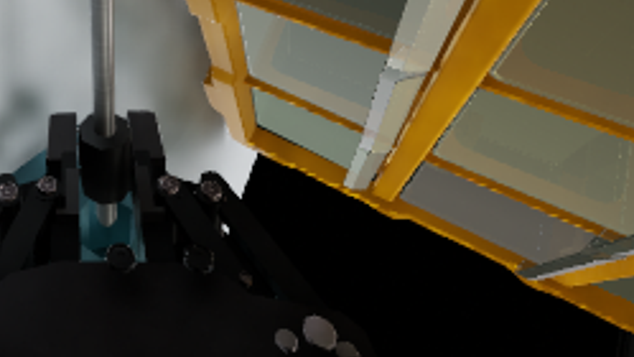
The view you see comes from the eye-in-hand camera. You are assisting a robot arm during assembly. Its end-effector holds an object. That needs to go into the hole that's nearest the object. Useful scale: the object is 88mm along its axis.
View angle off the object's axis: 40°
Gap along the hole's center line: 2.0 mm
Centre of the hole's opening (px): (106,225)
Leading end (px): (106,222)
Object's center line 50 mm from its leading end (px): (103,84)
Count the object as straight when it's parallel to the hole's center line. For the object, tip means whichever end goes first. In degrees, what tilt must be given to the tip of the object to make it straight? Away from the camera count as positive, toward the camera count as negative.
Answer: +9°
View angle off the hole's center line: 31°
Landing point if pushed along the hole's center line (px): (106,226)
